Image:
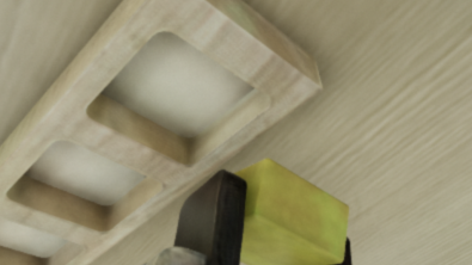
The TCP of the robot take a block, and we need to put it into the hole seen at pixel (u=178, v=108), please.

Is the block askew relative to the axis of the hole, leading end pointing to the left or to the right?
Right
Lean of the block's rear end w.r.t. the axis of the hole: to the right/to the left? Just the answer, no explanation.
Left
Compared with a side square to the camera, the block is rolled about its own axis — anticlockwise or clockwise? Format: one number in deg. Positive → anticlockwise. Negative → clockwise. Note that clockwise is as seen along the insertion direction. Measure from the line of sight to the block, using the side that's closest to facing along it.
-36
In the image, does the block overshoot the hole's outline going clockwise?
No.
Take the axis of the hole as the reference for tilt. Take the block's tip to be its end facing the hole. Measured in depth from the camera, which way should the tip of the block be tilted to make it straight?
Away from the camera
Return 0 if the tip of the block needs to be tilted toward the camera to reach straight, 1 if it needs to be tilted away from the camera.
1
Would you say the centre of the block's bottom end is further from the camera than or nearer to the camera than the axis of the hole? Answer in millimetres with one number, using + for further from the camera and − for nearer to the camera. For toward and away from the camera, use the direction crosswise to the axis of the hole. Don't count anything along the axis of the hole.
+20.2
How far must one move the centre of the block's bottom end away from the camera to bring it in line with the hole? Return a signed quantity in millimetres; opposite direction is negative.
-20.2
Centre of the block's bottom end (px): (275, 195)
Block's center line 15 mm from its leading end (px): (265, 243)
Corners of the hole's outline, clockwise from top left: (162, 26), (275, 102), (189, 168), (78, 113)
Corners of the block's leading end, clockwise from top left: (203, 185), (268, 155), (351, 205), (280, 226)
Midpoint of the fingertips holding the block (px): (267, 214)
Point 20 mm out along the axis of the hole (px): (177, 162)
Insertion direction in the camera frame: [-0.08, -0.75, 0.65]
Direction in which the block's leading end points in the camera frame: [0.21, -0.83, 0.52]
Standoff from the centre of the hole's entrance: 18.2 mm
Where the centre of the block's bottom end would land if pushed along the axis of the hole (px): (268, 147)
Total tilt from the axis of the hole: 19°
